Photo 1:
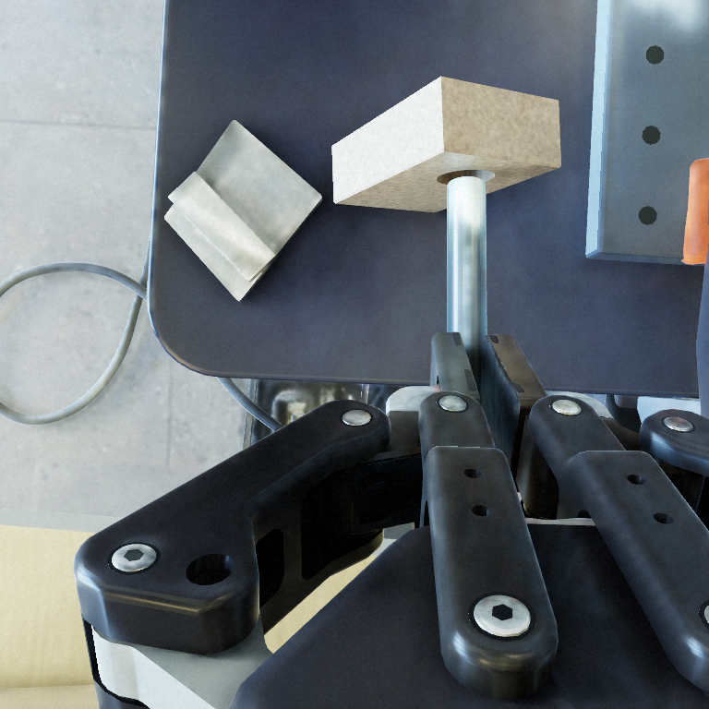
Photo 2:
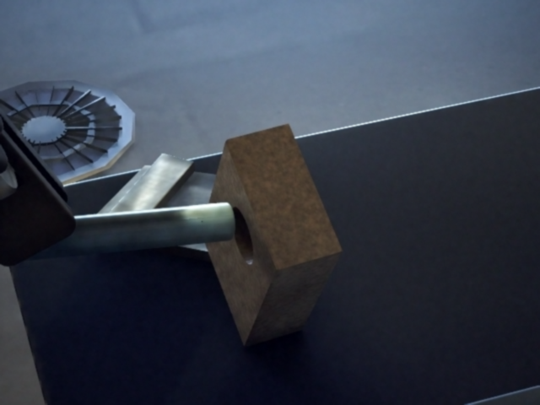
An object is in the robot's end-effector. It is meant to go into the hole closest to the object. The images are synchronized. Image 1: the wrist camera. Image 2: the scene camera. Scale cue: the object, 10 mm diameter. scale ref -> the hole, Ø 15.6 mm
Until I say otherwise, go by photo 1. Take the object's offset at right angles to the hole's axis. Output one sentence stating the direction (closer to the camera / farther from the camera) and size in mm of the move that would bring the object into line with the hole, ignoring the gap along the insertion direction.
Move it 5.3 mm farther from the camera.
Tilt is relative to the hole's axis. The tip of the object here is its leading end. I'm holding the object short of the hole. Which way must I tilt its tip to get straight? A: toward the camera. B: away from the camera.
A
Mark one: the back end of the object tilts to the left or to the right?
left
